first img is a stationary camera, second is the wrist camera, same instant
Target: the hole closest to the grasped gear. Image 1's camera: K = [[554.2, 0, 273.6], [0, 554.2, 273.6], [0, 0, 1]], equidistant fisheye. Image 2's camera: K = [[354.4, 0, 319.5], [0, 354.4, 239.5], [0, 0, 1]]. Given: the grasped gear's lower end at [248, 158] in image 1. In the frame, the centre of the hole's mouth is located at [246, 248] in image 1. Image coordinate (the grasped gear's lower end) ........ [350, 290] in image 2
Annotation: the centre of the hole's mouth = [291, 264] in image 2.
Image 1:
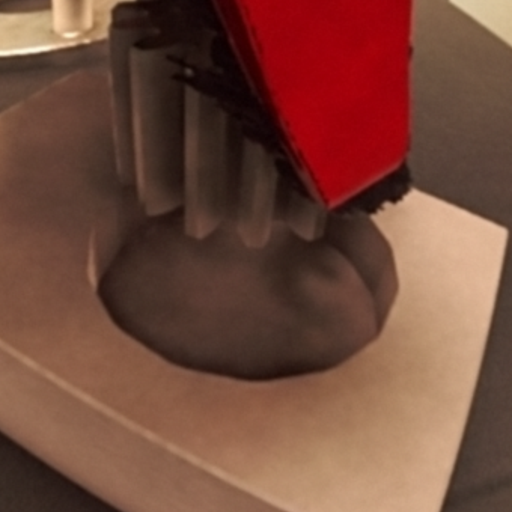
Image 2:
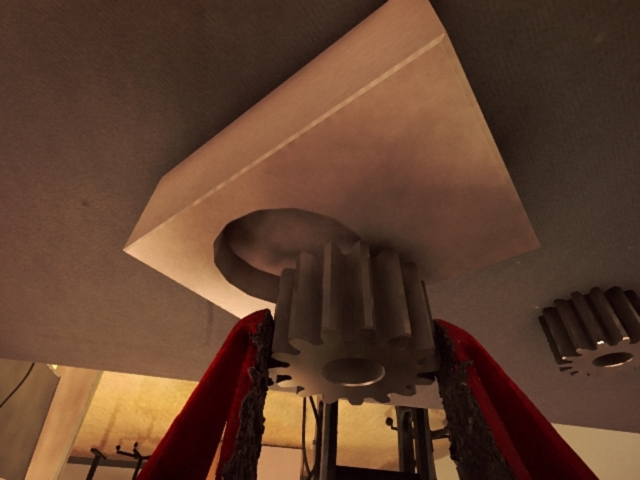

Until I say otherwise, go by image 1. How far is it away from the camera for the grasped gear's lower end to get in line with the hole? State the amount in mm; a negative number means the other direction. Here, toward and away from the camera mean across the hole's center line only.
-18.8

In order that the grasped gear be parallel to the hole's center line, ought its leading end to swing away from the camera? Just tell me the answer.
No
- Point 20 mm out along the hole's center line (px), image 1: [266, 123]
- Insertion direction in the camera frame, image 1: [-0.15, 0.70, 0.70]
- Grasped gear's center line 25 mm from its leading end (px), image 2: [352, 372]
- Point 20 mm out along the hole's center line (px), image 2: [284, 329]
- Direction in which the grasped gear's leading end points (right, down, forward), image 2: [0.04, -0.71, 0.71]
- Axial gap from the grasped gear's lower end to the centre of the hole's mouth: 2.5 mm
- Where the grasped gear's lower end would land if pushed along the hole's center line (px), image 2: [350, 283]
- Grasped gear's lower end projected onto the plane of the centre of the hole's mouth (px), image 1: [247, 170]

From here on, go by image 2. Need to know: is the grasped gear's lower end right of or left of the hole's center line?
Right

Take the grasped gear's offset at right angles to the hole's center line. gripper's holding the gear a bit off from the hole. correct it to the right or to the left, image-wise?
to the left
